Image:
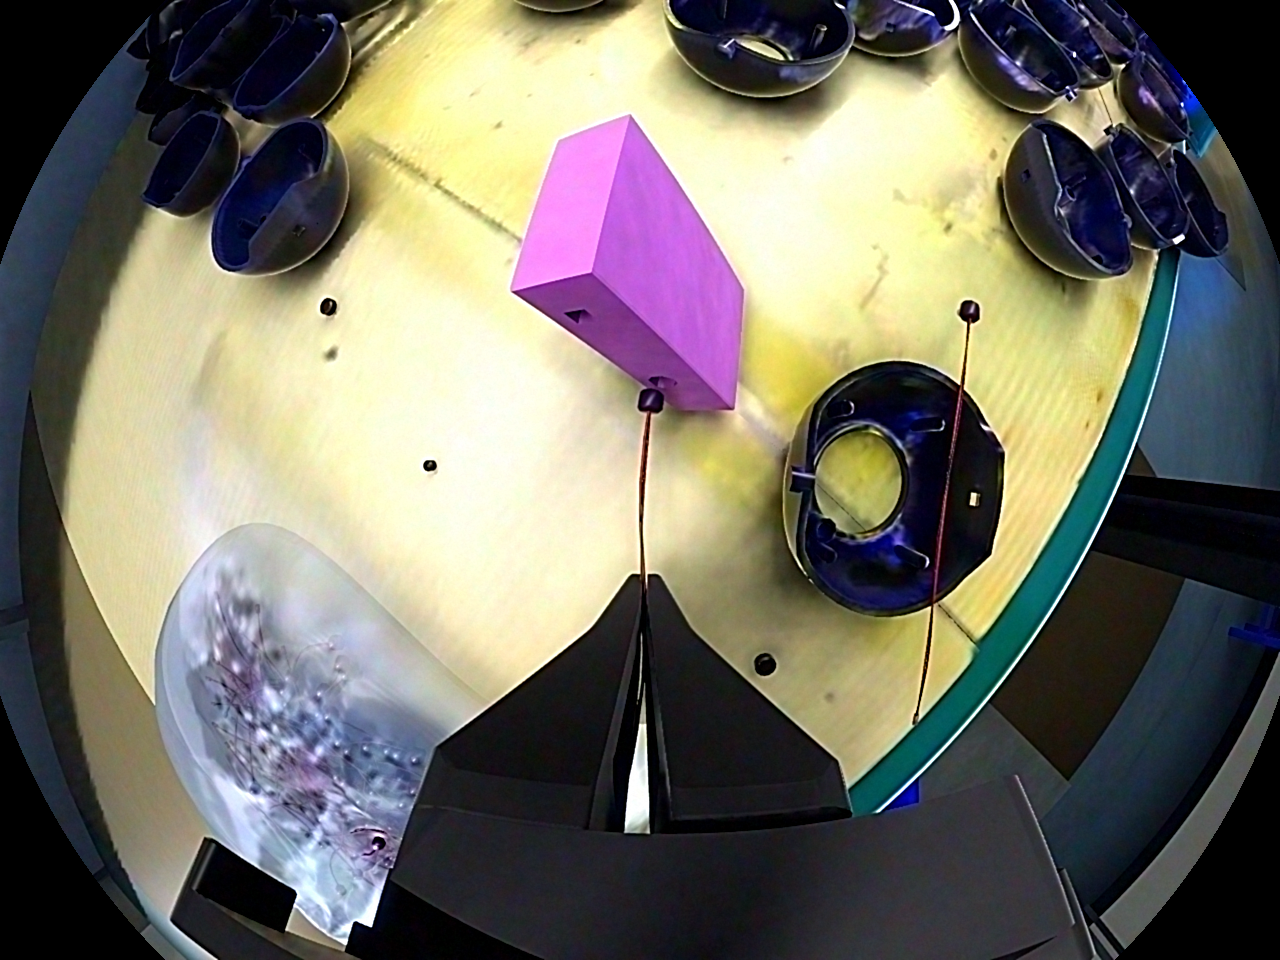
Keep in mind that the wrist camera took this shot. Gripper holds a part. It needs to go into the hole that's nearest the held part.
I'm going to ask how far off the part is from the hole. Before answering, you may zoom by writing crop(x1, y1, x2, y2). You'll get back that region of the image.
crop(570, 370, 750, 550)
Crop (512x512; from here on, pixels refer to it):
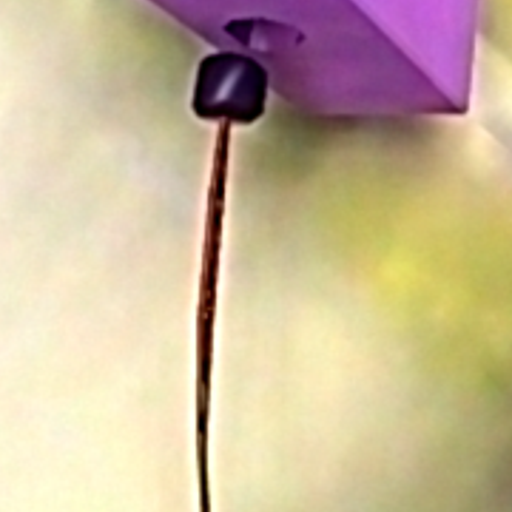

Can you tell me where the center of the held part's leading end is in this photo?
[230, 61]

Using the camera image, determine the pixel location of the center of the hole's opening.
[266, 34]

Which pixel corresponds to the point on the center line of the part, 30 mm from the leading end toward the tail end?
[202, 412]

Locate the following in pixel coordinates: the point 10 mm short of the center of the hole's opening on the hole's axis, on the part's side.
[251, 149]

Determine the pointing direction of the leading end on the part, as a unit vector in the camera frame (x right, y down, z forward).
[0.08, -0.99, 0.13]

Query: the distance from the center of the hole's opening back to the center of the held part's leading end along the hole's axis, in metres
0.0017 m

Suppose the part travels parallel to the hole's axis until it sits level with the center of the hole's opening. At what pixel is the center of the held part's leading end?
[233, 43]

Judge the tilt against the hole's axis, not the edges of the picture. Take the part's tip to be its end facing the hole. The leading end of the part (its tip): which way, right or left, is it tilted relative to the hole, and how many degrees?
Left, 3°

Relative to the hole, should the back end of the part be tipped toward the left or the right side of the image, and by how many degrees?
Toward the left side, 3 degrees

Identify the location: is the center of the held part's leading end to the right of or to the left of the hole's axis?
Left

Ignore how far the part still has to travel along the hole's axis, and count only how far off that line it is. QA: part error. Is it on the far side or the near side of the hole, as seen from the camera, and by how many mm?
Far side, 3.4 mm

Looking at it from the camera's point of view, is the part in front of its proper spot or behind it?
behind
